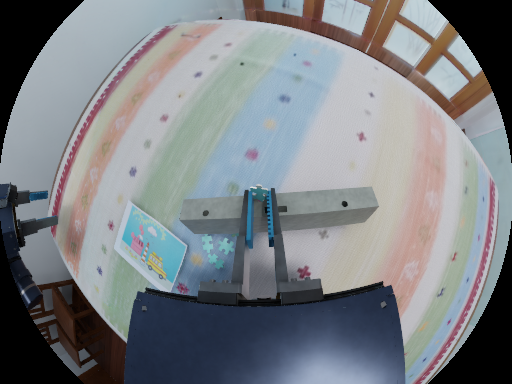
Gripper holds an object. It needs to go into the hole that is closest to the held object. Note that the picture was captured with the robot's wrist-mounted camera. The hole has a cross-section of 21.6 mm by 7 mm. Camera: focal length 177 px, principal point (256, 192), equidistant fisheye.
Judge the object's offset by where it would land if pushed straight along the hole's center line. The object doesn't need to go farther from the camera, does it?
No, it doesn't.
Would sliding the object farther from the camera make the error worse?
Yes
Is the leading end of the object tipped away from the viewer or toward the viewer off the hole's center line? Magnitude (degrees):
4 deg away
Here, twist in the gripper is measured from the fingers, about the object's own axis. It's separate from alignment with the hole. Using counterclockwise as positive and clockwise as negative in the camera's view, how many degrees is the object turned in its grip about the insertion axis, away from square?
-12°
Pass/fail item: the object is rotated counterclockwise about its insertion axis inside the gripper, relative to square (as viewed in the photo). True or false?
False
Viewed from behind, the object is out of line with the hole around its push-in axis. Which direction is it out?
Clockwise
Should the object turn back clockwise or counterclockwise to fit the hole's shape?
counterclockwise
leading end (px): (260, 201)
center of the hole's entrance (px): (275, 209)
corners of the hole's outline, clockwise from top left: (264, 207), (286, 205), (287, 212), (264, 213)
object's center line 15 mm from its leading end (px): (259, 193)
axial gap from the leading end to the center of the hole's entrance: 4 mm
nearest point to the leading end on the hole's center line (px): (275, 207)
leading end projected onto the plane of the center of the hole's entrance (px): (261, 203)
